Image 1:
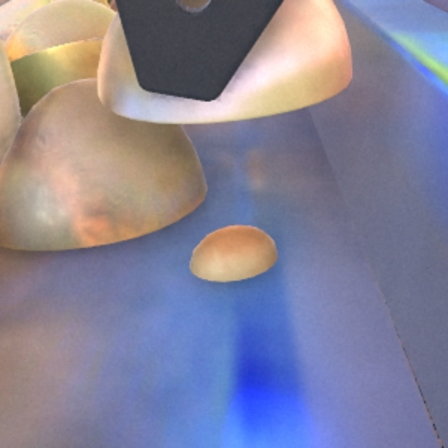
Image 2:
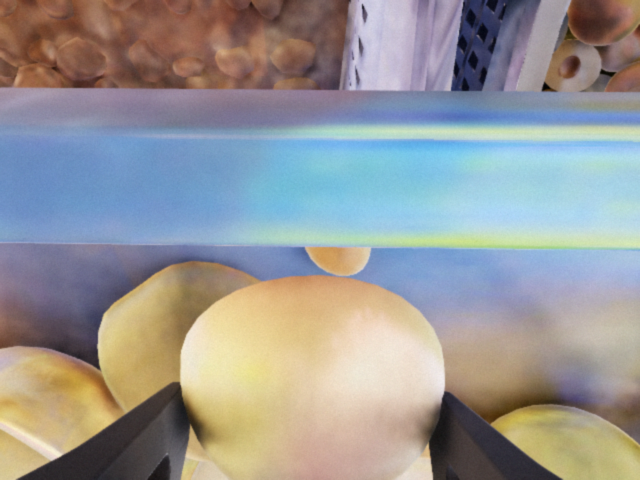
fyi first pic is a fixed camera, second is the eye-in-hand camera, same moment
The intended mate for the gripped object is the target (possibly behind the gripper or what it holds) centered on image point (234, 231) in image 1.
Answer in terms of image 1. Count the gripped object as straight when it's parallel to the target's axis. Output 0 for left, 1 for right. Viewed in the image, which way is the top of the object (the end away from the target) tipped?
0
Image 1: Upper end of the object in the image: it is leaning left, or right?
left
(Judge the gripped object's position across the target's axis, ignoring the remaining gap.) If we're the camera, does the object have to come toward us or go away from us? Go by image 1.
toward us
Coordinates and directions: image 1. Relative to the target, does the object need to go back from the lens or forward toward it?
Forward toward the lens, 5.3 mm.
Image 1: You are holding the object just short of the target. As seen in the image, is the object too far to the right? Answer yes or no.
No
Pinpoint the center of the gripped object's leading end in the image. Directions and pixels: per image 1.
(219, 82)
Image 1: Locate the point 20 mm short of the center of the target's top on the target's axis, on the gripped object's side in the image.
(234, 156)
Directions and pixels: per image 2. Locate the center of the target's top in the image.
(336, 257)
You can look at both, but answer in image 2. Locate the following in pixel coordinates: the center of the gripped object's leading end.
(313, 371)
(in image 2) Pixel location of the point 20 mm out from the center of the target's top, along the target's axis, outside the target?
(337, 309)
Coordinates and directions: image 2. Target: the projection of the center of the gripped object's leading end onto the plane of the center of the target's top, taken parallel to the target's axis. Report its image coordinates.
(316, 267)
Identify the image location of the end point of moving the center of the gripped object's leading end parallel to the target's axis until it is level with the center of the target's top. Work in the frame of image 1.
(220, 221)
